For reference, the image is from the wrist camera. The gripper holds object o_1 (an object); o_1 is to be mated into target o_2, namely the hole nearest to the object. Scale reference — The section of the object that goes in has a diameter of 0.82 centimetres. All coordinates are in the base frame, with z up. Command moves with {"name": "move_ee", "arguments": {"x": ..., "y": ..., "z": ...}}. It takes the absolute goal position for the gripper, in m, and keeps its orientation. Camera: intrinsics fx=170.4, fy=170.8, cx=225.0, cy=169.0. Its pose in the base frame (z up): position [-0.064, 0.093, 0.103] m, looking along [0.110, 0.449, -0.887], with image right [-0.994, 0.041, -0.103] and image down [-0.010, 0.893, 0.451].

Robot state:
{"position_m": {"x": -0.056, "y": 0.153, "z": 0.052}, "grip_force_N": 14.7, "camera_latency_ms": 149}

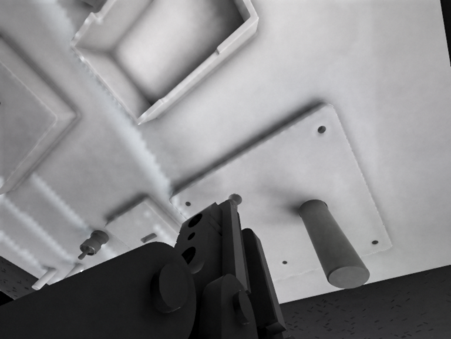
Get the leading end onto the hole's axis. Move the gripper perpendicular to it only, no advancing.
{"name": "move_ee", "arguments": {"x": -0.058, "y": 0.160, "z": 0.052}}

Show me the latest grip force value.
14.7 N
